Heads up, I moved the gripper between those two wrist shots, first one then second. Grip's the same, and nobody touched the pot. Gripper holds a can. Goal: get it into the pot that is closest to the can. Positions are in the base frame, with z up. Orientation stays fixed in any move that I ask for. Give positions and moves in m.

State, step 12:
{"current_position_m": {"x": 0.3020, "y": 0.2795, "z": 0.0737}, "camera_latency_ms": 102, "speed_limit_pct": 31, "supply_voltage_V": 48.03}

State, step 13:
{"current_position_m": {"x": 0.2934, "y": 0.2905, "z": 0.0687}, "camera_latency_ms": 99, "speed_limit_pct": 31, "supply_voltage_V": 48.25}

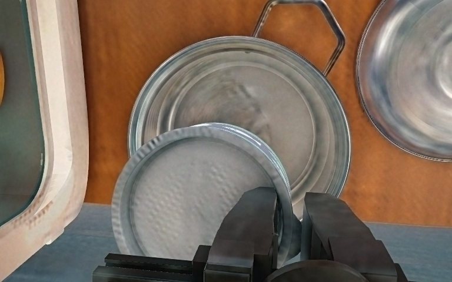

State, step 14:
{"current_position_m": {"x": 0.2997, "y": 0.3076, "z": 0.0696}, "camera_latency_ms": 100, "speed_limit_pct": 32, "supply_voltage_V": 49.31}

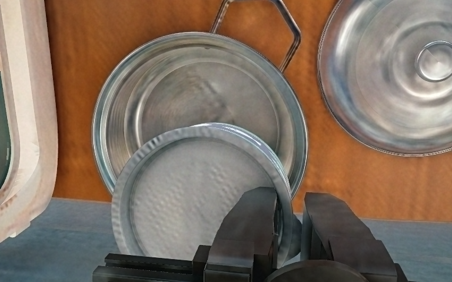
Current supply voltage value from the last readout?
49.31 V

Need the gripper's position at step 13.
{"x": 0.2934, "y": 0.2905, "z": 0.0687}

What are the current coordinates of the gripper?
{"x": 0.2997, "y": 0.3076, "z": 0.0696}
